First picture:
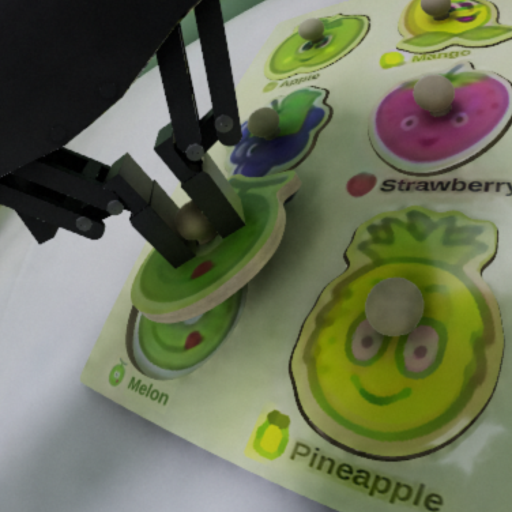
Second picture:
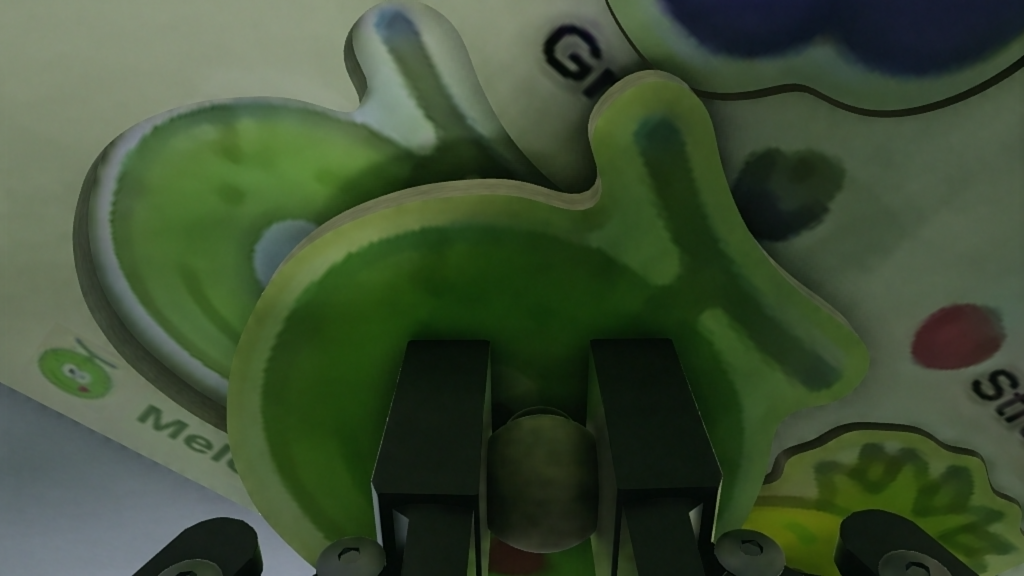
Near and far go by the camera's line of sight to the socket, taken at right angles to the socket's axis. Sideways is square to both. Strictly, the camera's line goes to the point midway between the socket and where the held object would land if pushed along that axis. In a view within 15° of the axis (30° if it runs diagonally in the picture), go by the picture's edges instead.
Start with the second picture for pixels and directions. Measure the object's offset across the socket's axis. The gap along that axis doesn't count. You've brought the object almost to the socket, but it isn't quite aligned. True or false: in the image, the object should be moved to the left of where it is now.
True

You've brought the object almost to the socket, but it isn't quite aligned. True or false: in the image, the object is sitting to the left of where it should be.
False

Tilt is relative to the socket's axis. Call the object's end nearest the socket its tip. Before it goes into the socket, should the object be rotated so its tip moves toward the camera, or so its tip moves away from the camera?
It should be rotated so its tip moves toward the camera.

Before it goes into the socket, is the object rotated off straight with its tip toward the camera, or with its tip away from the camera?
It's rotated with its tip away from the camera.

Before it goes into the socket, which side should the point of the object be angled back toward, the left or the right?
It should be angled back toward the right.

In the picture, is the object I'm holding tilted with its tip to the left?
Yes
